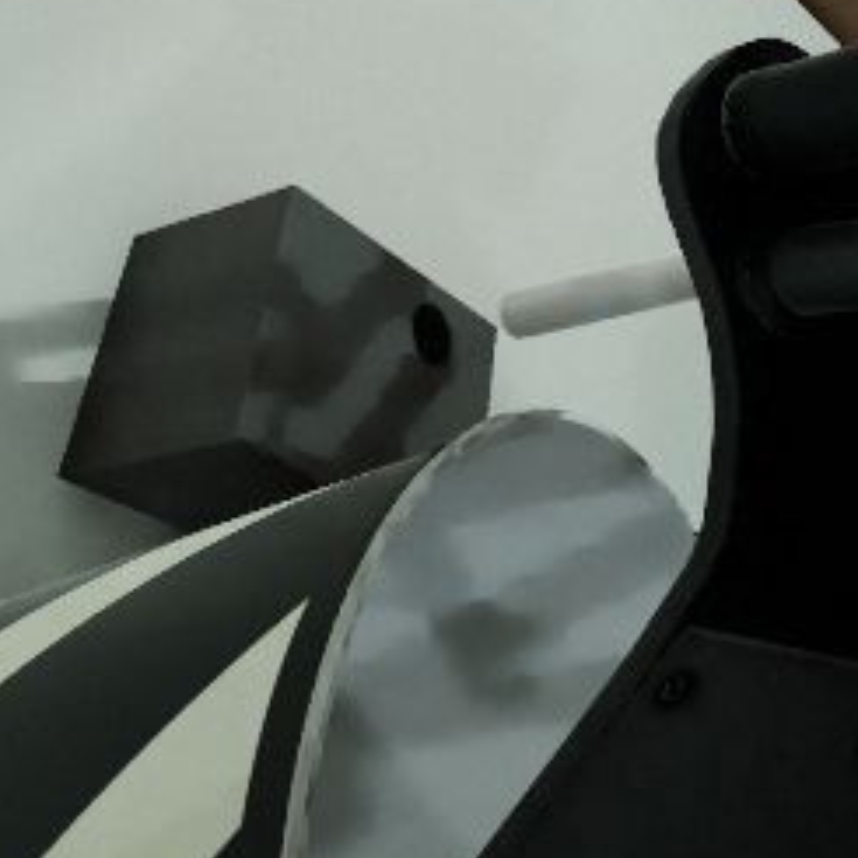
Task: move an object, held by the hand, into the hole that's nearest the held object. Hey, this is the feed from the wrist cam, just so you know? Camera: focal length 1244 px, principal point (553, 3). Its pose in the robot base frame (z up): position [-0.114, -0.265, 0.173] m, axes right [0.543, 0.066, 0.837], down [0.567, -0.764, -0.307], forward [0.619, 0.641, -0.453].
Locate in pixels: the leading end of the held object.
(516, 315)

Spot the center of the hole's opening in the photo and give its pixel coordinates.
(431, 334)

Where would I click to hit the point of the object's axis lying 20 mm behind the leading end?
(603, 295)

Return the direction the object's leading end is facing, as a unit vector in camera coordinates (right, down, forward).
[-0.68, 0.31, 0.66]

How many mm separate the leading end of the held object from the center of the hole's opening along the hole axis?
21.4 mm

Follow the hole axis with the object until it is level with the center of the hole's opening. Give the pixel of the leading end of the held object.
(413, 339)

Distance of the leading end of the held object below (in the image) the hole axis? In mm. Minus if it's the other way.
0.1

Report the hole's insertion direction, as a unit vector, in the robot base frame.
[0.00, 0.00, -1.00]

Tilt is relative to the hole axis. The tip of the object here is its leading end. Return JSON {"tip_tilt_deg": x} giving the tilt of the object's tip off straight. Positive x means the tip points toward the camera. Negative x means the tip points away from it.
{"tip_tilt_deg": -15}

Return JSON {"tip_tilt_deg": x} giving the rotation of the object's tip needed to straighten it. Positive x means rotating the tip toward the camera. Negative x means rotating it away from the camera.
{"tip_tilt_deg": 15}

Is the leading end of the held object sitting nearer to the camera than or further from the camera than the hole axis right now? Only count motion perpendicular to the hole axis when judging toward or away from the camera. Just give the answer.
nearer

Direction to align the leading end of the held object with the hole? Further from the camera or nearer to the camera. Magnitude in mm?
further, 5.4 mm

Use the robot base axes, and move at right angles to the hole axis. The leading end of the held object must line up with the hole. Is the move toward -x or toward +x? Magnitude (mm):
+x, 4.6 mm

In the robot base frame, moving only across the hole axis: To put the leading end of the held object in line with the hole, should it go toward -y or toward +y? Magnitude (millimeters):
+y, 2.9 mm

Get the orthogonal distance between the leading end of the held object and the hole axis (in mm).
5.4 mm
